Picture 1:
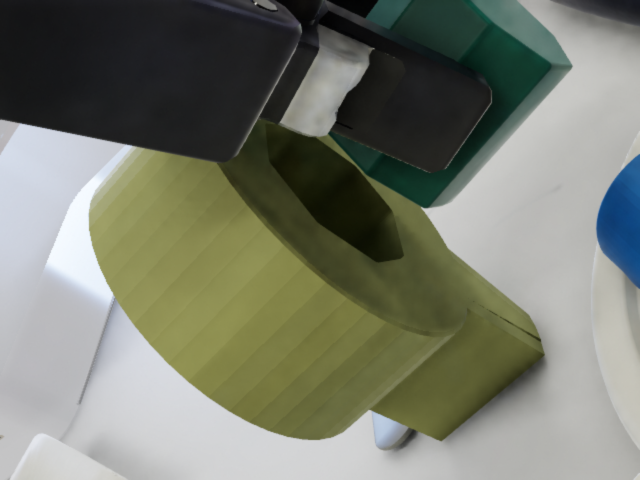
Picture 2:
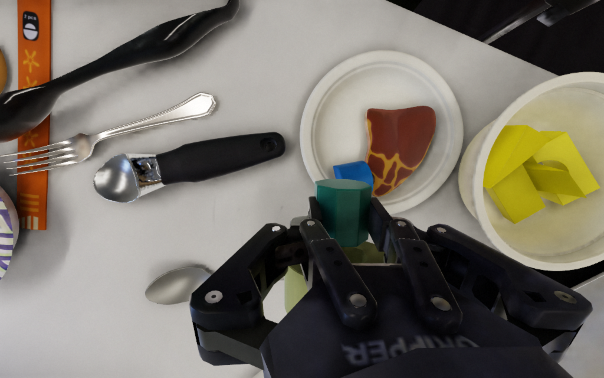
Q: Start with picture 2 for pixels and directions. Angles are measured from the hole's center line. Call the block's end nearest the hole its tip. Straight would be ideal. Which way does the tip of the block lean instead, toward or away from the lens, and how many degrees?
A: Away from the lens, 5.1°
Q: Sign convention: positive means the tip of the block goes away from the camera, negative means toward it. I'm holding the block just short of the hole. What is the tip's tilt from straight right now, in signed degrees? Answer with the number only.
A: 5.1
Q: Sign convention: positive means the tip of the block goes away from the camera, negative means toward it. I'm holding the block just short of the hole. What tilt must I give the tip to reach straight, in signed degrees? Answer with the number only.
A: -5.1
